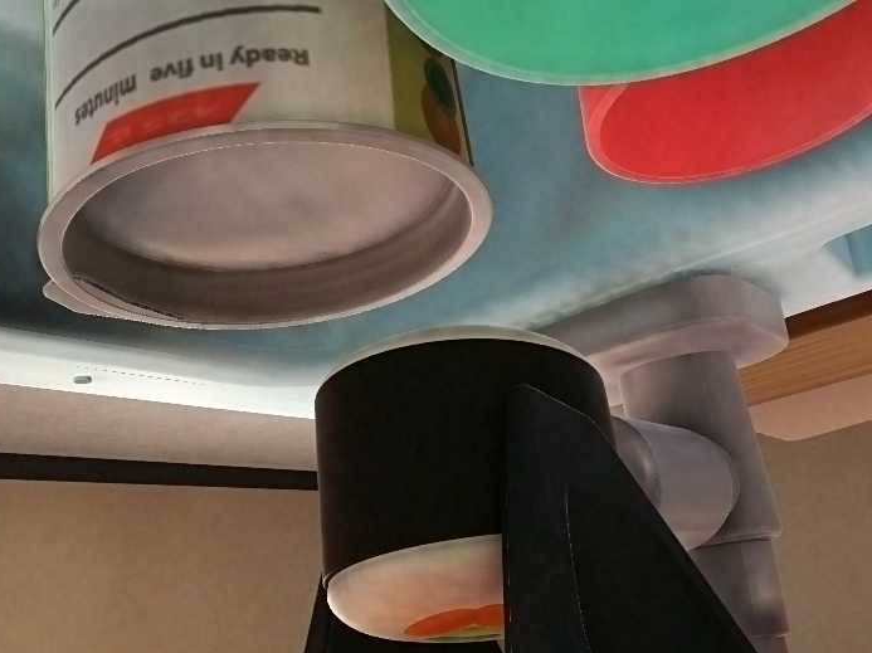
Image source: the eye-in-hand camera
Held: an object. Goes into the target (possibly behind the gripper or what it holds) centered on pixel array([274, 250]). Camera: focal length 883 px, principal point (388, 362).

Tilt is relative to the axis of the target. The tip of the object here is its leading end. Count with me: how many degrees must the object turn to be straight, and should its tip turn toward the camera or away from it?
11 degrees, toward the camera.

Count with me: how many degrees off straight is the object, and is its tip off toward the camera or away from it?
11 degrees, away from the camera.

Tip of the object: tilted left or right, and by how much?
Right by 2°

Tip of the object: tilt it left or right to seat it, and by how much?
Left by 2°

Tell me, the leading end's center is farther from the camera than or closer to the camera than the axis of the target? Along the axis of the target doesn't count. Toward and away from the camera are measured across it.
closer

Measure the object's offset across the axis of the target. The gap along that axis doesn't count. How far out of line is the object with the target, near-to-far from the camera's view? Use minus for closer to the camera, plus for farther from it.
-11.6 mm
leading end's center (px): (458, 369)
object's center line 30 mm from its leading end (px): (490, 601)
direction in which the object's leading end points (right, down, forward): [-0.09, -0.88, 0.46]
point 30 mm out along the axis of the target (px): (294, 443)
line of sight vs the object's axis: 63°
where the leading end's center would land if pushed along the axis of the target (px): (428, 193)
